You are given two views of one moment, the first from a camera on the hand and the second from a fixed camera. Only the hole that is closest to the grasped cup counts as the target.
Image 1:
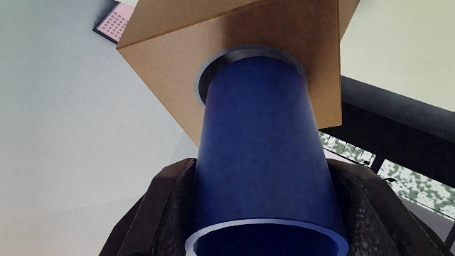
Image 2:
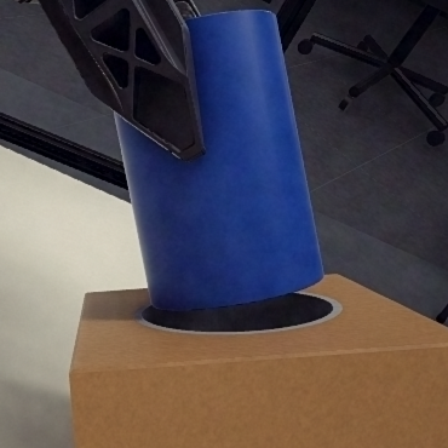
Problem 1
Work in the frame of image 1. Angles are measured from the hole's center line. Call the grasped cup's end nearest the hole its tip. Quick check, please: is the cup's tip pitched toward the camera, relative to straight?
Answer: No
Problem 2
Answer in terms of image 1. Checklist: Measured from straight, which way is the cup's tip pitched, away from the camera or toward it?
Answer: The tip is pitched 7° away from the camera.
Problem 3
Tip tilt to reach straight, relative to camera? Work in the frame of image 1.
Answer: 7° toward the camera.
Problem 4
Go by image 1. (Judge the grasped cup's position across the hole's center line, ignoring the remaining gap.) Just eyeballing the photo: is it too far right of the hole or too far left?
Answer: It's too far right.
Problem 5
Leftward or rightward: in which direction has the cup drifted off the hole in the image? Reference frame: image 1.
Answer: Rightward
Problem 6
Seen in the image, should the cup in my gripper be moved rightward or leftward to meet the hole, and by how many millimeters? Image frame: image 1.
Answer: Leftward, 3.2 mm
